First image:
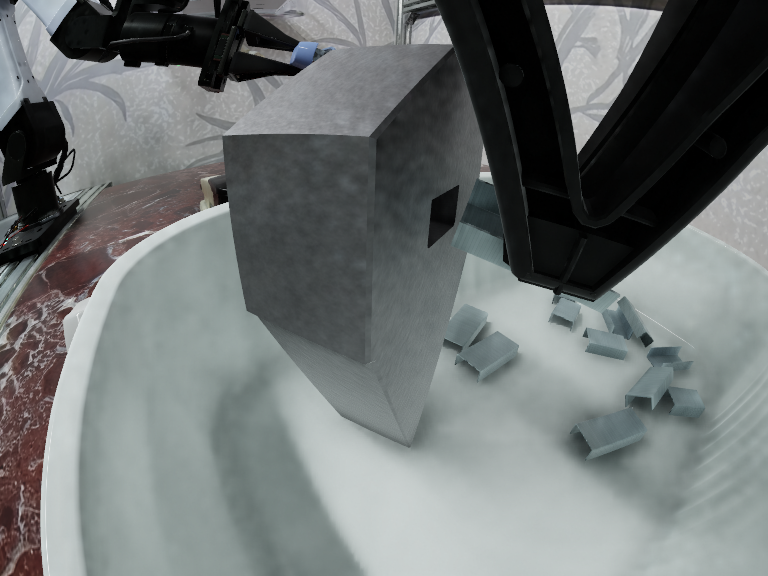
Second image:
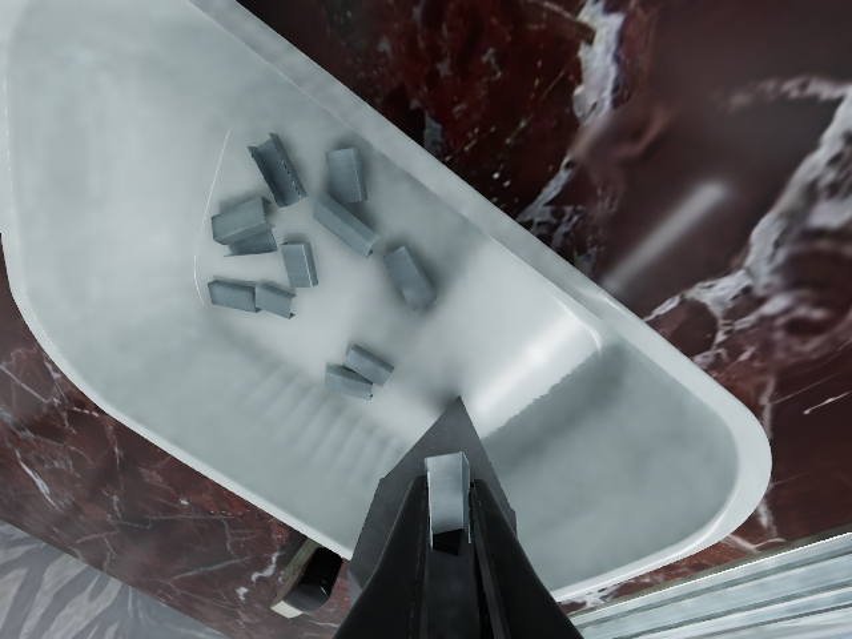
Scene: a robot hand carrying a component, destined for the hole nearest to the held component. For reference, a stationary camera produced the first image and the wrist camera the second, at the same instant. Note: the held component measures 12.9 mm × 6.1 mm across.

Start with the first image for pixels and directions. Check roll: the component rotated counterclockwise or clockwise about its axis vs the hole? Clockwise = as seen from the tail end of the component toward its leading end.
counterclockwise
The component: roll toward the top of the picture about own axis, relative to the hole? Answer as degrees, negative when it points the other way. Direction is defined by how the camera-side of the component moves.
-22
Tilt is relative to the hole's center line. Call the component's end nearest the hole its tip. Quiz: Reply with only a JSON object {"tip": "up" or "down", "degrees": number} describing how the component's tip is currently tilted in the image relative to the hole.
{"tip": "up", "degrees": 10}
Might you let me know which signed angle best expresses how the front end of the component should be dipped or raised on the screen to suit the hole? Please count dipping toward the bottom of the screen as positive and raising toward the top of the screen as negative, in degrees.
+10°
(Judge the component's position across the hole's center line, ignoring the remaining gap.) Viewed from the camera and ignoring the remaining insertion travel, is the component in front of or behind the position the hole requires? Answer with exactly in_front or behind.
in_front
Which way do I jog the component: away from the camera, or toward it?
away
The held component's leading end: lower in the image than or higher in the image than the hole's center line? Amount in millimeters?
1.3 mm higher
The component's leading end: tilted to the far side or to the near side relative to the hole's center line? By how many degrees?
13° to the near side
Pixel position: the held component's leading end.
(464, 211)
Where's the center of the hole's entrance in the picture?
(444, 214)
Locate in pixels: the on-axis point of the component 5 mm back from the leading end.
(491, 222)
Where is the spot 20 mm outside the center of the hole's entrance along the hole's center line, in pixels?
(551, 240)
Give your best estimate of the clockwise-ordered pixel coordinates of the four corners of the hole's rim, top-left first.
(431, 200), (459, 184), (454, 225), (426, 250)
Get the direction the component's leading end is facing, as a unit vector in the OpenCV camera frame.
[-0.91, -0.39, 0.14]
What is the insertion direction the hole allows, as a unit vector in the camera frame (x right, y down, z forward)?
[-0.88, -0.27, 0.39]
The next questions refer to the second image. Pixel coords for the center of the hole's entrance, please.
(439, 536)
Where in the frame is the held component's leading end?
(448, 538)
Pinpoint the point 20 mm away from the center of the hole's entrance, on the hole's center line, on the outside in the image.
(445, 500)
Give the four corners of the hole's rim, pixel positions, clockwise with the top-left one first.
(420, 517), (463, 528), (461, 556), (414, 544)
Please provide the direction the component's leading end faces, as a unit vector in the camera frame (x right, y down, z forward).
[0.04, 0.98, 0.21]
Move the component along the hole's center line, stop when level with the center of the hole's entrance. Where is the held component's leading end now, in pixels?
(447, 545)
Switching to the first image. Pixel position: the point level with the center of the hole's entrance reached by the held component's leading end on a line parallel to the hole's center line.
(440, 206)
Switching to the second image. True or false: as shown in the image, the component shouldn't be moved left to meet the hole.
False
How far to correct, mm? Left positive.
3.0 mm
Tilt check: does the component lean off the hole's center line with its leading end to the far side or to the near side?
near side
